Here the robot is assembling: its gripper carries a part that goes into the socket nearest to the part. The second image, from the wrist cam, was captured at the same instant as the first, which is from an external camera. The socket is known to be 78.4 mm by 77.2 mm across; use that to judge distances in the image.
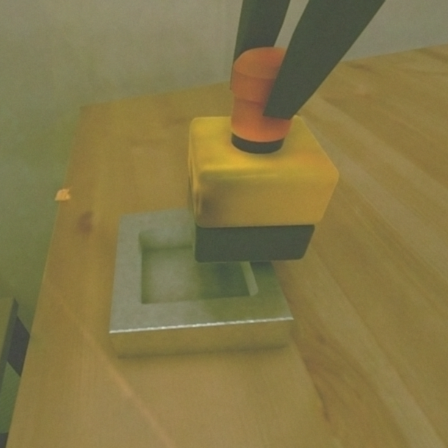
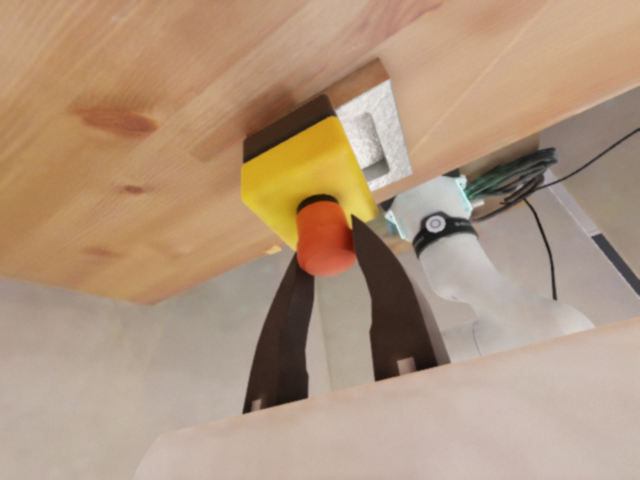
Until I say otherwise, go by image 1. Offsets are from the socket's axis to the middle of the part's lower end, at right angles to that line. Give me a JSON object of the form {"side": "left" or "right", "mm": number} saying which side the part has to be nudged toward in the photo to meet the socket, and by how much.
{"side": "left", "mm": 33}

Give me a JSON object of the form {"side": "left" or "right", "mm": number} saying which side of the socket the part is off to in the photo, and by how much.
{"side": "right", "mm": 33}

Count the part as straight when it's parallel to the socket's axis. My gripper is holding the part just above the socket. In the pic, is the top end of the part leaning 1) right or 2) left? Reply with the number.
1

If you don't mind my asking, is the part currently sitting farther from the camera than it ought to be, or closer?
farther
